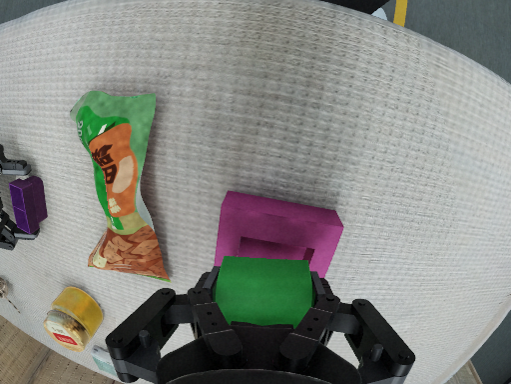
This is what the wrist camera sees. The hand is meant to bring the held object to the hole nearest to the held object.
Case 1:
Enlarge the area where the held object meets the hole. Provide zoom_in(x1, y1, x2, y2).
zoom_in(210, 220, 370, 380)
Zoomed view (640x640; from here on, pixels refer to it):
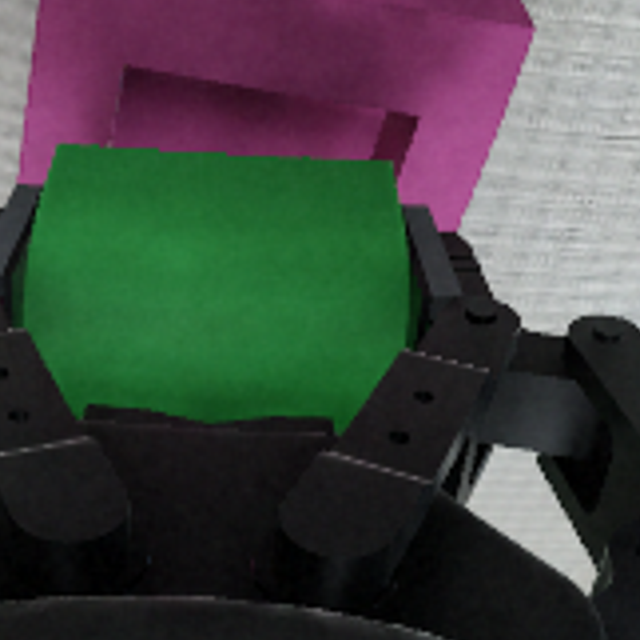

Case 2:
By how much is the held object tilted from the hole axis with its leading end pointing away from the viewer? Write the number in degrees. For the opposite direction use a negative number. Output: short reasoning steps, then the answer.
Leading end at x=216, y=281
30 mm back along its center line: x=209, y=388
If it were straight, that would be at x=210, y=392
The difference has a component of 3.9 px toward the viewer
At about 3.53 px/mm, that's 3.9 / 3.53 = 1.1 mm
Its tail end leans asin(1.1 / 30) = 2° that way, so its leading end points away from the viewer
Final answer: +2

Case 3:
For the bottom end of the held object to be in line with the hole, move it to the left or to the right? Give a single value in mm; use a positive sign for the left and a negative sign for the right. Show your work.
Leading end at x=216, y=281, hole at x=243, y=208
Gap along the axis ≈ 29.3 mm
Pushed straight in, it lands at x=221, y=192
Its miss has a component of 22.5 px to the left
Scale that way ≈ 4.43 px/mm
Offset = 22.5 / 4.43 = 5.1 mm
Final answer: -5.1

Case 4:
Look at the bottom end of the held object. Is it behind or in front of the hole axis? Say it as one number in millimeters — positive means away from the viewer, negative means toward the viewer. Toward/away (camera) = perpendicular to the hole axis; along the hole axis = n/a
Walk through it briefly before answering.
Leading end at x=216, y=281, hole at x=243, y=208
Gap along the axis ≈ 29.3 mm
Pushed straight in, it lands at x=221, y=192
Its miss has a component of 15.8 px toward the viewer
Scale that way ≈ 3.42 px/mm
Offset = 15.8 / 3.42 = 4.6 mm
Final answer: -4.6

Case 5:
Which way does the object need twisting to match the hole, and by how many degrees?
Clockwise, 8°

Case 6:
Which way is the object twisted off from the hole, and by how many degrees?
Counterclockwise, 8°
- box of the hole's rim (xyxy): [84, 64, 420, 324]
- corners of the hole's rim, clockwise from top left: x=122, y=64, x=420, y=115, x=343, y=324, x=84, y=283
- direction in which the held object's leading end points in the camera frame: [0.06, -0.33, 0.94]
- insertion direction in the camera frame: [0.06, -0.36, 0.93]
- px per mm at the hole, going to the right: 4.4
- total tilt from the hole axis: 2 deg
